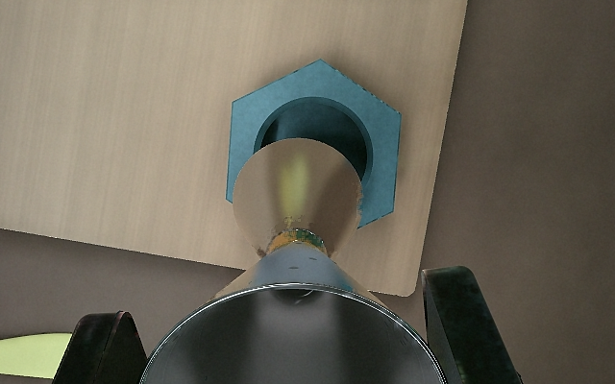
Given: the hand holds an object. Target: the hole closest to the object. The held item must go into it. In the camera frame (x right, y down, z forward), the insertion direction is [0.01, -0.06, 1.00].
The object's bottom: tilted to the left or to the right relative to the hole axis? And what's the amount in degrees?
left, 1 deg
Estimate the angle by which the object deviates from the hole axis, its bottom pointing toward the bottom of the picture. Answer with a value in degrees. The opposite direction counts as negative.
-13
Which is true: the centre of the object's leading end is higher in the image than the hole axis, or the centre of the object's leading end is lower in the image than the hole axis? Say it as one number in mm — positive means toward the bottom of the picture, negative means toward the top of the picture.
15
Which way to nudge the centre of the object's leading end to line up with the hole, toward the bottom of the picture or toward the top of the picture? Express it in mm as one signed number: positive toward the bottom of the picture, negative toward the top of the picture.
-15
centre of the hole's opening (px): [313, 157]
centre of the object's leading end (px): [298, 202]
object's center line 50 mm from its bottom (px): [296, 259]
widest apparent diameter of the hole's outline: 120 px
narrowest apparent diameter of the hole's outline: 119 px
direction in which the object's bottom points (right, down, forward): [-0.01, -0.27, 0.96]
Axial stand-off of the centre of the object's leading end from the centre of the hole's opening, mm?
Hard to tell from nearly end-on: about 12 to 35 mm. A look from the side would help.
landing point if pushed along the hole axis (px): [299, 198]
